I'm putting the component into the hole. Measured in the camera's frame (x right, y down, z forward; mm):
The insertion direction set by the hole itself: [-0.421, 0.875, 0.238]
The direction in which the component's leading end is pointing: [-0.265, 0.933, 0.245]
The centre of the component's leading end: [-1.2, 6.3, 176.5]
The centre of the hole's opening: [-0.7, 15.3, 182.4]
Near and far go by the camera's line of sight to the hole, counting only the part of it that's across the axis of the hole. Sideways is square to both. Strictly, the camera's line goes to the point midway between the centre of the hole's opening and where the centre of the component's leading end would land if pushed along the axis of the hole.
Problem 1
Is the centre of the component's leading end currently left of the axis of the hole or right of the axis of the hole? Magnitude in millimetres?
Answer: left, 4.3 mm

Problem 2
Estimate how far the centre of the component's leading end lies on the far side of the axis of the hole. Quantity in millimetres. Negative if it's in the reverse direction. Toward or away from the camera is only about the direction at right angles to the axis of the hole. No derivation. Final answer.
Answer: -4.0

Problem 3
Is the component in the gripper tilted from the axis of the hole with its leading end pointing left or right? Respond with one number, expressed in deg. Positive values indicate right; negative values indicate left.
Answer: +10
